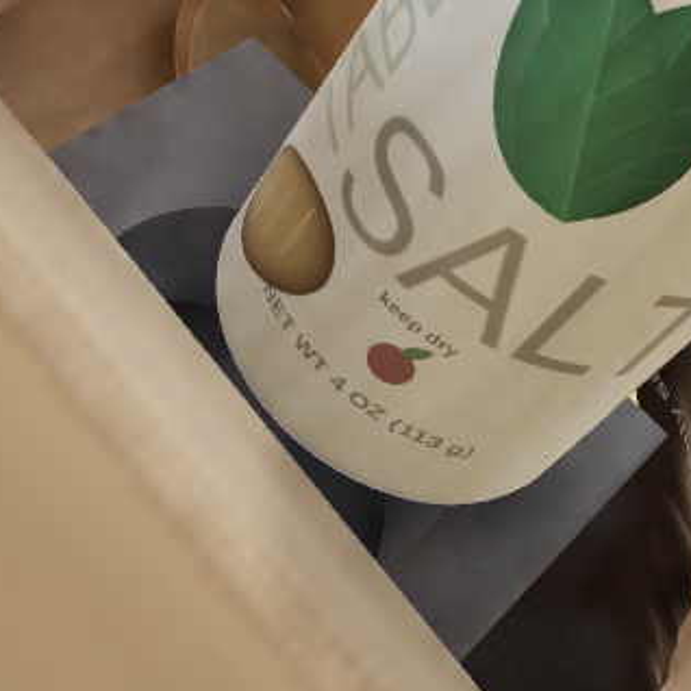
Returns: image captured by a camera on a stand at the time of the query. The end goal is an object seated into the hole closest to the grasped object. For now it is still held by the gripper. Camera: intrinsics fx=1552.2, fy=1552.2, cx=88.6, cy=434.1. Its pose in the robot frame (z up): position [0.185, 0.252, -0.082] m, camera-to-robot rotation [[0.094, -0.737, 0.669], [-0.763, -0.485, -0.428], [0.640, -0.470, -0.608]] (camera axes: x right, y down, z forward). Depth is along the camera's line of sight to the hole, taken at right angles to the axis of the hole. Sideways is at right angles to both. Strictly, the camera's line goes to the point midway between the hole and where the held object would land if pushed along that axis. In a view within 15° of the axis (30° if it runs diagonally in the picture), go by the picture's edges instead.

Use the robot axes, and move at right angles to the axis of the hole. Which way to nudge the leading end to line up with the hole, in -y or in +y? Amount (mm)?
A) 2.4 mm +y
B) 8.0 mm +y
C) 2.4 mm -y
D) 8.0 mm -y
B
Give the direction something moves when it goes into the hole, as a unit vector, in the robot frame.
[0.13, -0.34, -0.93]
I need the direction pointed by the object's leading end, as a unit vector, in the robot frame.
[0.12, -0.33, -0.94]
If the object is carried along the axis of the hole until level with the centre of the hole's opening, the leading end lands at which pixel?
(347, 388)
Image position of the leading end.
(388, 341)
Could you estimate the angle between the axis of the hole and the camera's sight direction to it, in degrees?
42 degrees
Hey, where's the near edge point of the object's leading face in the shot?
(298, 454)
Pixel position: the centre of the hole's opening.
(274, 376)
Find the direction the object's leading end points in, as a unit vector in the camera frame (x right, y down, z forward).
[-0.33, 0.52, 0.79]
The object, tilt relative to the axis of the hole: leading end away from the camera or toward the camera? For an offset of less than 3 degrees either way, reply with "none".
none
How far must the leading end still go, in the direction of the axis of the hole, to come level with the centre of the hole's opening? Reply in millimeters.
9.2 mm
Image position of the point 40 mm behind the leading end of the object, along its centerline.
(623, 69)
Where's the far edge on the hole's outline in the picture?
(369, 265)
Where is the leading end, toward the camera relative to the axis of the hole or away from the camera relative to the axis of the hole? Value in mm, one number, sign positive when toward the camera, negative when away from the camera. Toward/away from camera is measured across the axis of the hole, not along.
-5.4
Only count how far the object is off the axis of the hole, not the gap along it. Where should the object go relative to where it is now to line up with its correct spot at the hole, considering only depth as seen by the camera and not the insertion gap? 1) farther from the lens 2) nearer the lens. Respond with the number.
2
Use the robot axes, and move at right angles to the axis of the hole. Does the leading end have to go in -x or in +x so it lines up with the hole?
-x
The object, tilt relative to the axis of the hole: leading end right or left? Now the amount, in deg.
0 degrees
